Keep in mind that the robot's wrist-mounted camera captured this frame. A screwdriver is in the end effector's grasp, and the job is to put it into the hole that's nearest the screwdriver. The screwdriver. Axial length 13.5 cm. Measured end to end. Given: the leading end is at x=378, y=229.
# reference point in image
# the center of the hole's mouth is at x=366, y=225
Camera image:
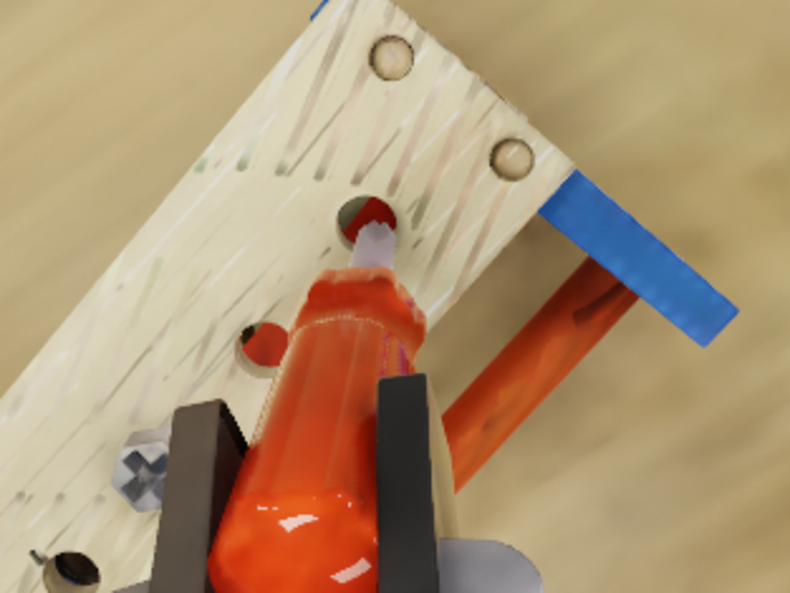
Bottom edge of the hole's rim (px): x=366, y=255
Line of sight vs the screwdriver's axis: 19°
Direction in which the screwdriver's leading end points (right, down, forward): [0.04, -0.32, 0.94]
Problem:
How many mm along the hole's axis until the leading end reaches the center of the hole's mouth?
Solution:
Hard to tell from nearly end-on: roughly 0 to 15 mm. A look from the side would help.
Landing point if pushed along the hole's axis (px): x=378, y=227
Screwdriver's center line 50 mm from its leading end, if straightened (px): x=372, y=278
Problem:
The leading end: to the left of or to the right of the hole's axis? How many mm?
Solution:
Right, 3 mm
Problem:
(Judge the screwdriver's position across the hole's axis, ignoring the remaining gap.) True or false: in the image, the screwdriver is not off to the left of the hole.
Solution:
True
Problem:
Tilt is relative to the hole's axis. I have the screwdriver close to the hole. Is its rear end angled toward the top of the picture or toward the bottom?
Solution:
Bottom
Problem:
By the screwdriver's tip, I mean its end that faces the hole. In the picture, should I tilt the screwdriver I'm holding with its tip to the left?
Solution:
Yes
